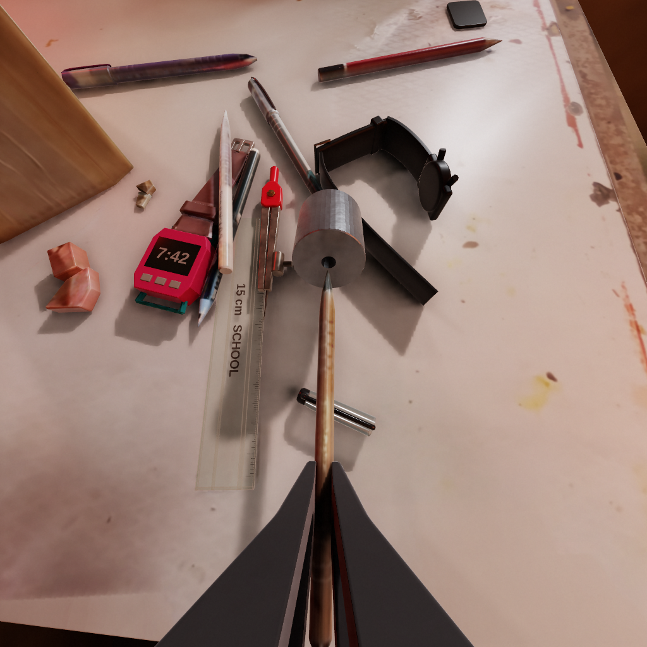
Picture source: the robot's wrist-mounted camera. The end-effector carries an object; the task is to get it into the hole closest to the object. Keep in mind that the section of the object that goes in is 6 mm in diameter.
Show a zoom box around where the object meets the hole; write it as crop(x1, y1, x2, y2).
crop(290, 230, 390, 330)
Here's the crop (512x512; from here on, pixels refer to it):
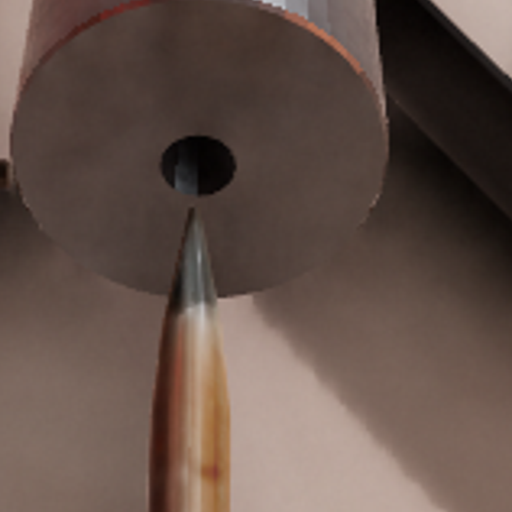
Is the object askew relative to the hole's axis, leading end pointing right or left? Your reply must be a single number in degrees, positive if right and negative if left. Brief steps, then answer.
Leading end at (194, 209)
20 mm back along its center line: (189, 403)
If it were straight, that would be at (189, 364)
The difference has a component of 2.0 px right
At about 11.28 px/mm, that's 2.0 / 11.28 = 0.2 mm
Its tail end leans asin(0.2 / 20) = 1° that way, so its leading end points left
=> -1
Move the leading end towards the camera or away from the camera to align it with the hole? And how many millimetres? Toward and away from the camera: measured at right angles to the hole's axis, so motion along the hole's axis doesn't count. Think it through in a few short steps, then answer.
Leading end at (194, 209), hole at (198, 166)
Gap along the axis ≈ 2.8 mm
Pushed straight in, it lands at (195, 190)
Its miss has a component of 23.8 px away from the camera
Scale that way ≈ 8.23 px/mm
Offset = 23.8 / 8.23 = 2.9 mm
=> 2.9 mm towards
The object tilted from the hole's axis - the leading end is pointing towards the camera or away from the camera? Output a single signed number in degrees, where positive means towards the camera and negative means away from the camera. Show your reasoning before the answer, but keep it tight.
Leading end at (194, 209)
20 mm back along its center line: (189, 403)
If it were straight, that would be at (189, 364)
The difference has a component of 47.9 px away from the camera
At about 7.49 px/mm, that's 47.9 / 7.49 = 6.4 mm
Its tail end leans asin(6.4 / 20) = 19° that way, so its leading end points towards the camera
=> 19
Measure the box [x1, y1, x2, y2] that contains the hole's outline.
[160, 135, 235, 195]
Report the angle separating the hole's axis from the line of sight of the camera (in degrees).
39
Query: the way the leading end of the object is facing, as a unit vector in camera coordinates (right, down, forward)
[0.03, -0.95, 0.32]
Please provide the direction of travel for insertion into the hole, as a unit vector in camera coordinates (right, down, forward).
[0.03, -0.80, 0.60]
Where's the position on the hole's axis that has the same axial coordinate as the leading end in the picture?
(197, 185)
